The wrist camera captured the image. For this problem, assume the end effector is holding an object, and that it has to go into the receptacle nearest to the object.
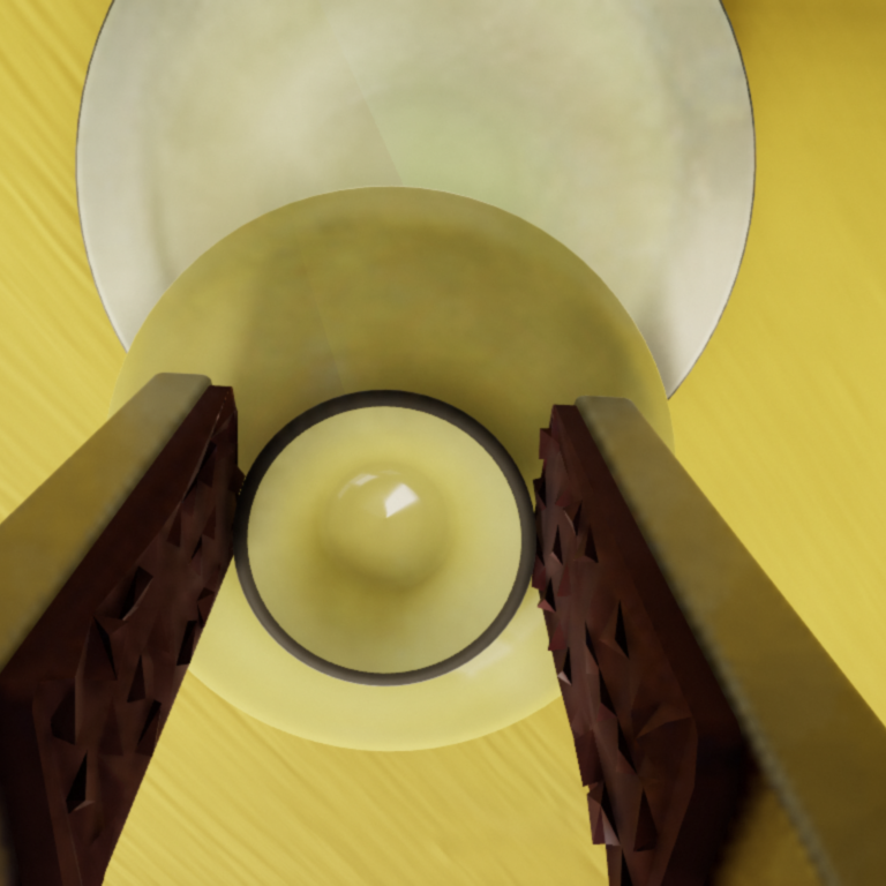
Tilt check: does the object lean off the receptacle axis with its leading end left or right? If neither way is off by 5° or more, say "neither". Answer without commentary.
neither
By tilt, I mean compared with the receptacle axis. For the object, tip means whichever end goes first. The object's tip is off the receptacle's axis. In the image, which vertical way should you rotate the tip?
Up
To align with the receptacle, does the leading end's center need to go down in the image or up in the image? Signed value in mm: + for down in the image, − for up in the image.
-33.3
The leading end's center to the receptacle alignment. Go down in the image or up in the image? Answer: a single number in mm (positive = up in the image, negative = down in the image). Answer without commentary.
+33.3
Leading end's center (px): (388, 480)
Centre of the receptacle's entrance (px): (411, 214)
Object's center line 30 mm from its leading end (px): (384, 540)
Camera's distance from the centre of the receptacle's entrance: 10.4 cm
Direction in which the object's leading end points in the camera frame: [0.00, -0.13, 0.99]
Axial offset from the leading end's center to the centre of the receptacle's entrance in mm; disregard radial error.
Unclear when looking along the axis: about 10 to 22 mm. A side view would help.
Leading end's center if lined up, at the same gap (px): (411, 218)
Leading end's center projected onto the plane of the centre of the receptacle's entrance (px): (391, 448)
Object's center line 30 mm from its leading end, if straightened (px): (378, 600)
